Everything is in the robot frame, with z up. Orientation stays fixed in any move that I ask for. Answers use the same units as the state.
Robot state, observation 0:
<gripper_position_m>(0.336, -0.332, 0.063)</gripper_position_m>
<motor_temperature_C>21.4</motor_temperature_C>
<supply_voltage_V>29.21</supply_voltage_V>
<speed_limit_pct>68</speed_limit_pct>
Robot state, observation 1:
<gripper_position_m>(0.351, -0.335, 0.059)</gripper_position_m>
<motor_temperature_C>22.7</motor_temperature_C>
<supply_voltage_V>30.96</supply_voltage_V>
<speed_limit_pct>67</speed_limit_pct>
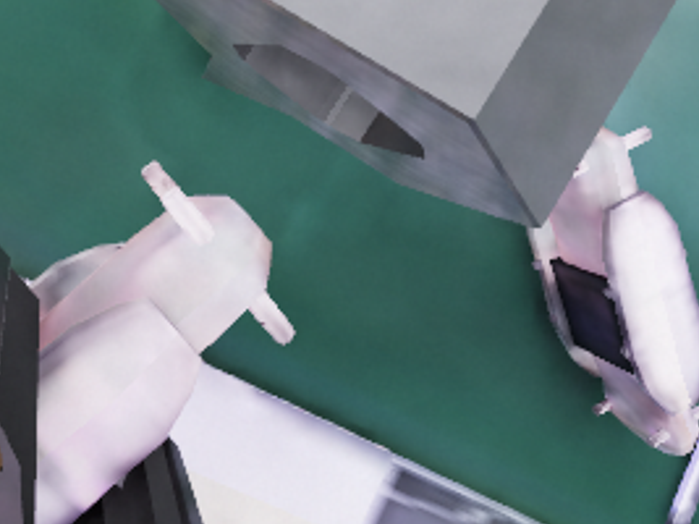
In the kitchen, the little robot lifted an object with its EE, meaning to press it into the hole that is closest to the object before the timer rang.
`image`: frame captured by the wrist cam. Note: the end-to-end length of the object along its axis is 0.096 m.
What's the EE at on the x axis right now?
0.351
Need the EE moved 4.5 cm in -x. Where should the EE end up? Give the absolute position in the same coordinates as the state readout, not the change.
(0.306, -0.335, 0.059)
